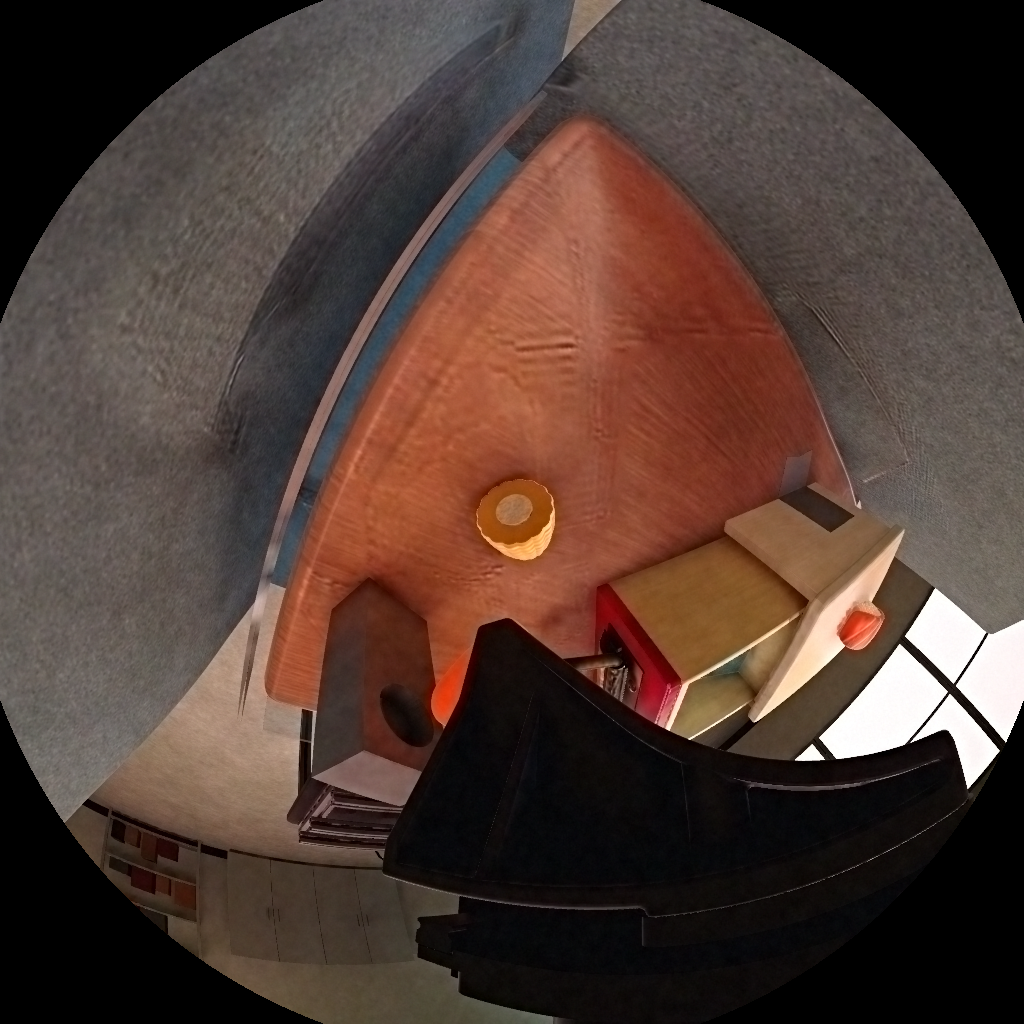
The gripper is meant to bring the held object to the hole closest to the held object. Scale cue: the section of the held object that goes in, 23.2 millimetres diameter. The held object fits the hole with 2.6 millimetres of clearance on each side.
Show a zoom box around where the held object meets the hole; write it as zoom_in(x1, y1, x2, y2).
zoom_in(310, 620, 490, 800)
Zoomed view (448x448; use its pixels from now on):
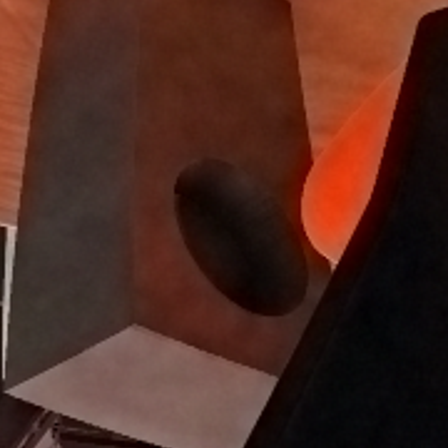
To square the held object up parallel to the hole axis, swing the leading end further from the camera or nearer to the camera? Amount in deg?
0°
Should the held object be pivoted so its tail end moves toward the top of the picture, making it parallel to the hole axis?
yes
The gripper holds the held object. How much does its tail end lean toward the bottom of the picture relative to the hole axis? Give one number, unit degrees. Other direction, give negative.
+3
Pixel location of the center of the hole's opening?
(243, 235)
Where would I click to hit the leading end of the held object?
(315, 235)
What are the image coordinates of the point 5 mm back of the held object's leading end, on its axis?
(341, 222)
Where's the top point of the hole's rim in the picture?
(194, 159)
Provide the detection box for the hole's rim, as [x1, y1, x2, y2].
[173, 157, 307, 316]
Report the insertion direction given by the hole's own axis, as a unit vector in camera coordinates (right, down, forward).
[-0.78, 0.62, 0.07]
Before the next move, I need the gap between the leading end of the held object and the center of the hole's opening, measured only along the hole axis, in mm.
11.7 mm
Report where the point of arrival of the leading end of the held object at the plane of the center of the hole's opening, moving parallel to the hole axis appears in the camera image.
(262, 266)
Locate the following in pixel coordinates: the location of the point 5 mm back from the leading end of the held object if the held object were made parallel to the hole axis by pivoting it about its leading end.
(339, 220)
